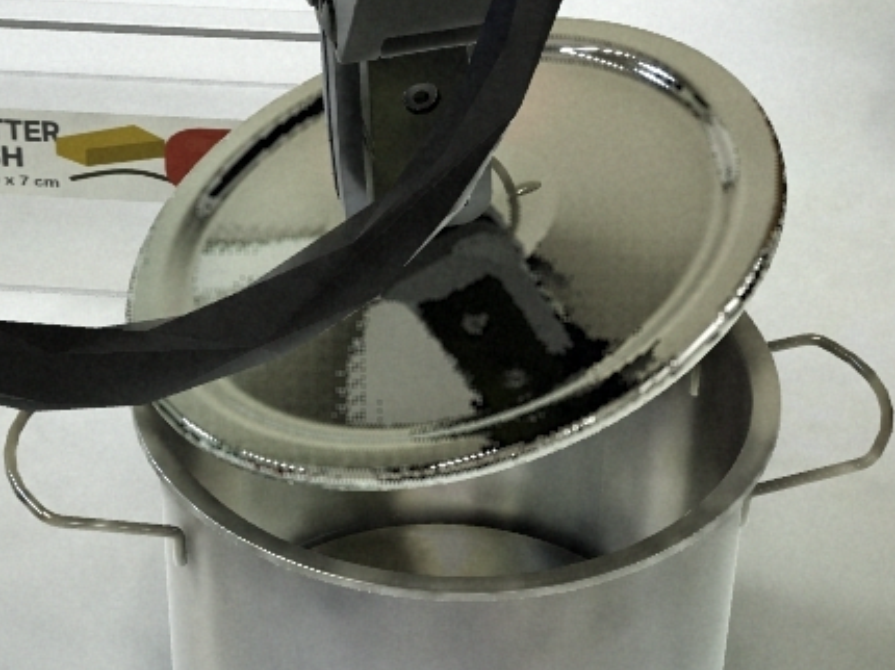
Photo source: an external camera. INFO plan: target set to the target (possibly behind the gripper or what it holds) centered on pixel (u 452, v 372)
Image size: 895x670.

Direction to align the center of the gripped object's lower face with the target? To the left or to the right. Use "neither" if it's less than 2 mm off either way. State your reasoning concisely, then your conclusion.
Lower end at (446, 237), target at (452, 372)
Gap along the axis ≈ 17.2 mm
Pushed straight on, it lands at (444, 329)
Its miss has a component of 9.9 px to the left
Scale that way ≈ 6.6 px/mm
Offset = 9.9 / 6.6 = 1.5 mm
=> neither

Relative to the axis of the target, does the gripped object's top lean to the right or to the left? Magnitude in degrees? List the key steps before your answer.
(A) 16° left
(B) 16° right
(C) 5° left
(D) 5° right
Lower end at (446, 237)
10 mm back along its center line: (429, 187)
If it were straight, that would be at (448, 180)
The difference has a component of 18.9 px to the left
At about 6.82 px/mm, that's 18.9 / 6.82 = 2.8 mm
Its top leans asin(2.8 / 10) = 16° that way, so its lower end points to the right
=> A

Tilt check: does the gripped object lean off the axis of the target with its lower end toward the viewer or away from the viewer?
away

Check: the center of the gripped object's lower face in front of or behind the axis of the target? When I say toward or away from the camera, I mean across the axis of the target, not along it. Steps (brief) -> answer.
Lower end at (446, 237), target at (452, 372)
Gap along the axis ≈ 17.2 mm
Pushed straight on, it lands at (444, 329)
Its miss has a component of 42.2 px away from the viewer
Scale that way ≈ 3.96 px/mm
Offset = 42.2 / 3.96 = 10.7 mm
=> behind

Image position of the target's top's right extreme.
(783, 381)

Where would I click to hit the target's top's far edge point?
(457, 193)

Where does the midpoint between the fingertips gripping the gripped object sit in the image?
(414, 204)

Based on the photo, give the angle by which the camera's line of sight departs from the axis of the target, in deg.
53

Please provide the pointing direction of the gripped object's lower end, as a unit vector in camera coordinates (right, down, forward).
[0.30, 0.72, 0.63]
